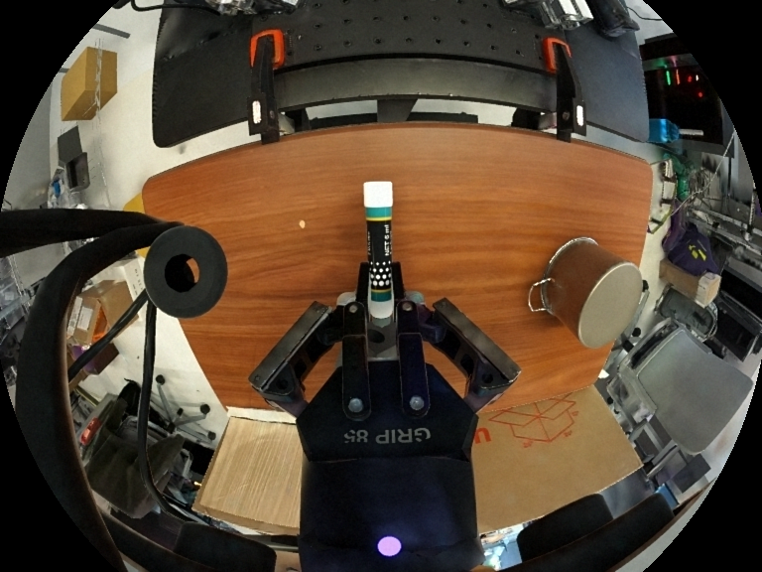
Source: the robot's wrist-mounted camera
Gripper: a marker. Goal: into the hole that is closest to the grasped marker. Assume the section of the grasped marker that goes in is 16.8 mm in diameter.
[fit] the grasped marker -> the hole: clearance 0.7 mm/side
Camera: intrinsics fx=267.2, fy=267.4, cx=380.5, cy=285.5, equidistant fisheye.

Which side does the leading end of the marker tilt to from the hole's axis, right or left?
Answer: right

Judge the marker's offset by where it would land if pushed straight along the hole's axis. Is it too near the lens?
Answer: Yes

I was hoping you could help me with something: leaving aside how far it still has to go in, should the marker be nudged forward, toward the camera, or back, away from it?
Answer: back

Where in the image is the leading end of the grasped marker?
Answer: (381,327)

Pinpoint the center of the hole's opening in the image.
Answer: (374,335)

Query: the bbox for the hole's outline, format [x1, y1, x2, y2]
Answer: [363, 329, 384, 343]

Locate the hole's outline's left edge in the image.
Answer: (364,331)

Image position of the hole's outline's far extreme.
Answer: (376,330)

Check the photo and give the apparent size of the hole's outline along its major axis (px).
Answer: 22 px

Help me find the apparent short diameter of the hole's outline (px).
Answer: 12 px

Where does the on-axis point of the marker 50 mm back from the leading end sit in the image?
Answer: (379,262)

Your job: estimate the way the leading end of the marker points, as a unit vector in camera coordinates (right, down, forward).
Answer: [0.03, 0.94, 0.35]

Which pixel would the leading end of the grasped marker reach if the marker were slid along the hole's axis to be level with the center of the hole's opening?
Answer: (374,345)

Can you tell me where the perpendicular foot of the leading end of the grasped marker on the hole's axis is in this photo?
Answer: (381,318)

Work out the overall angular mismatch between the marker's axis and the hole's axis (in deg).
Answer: 20.5°
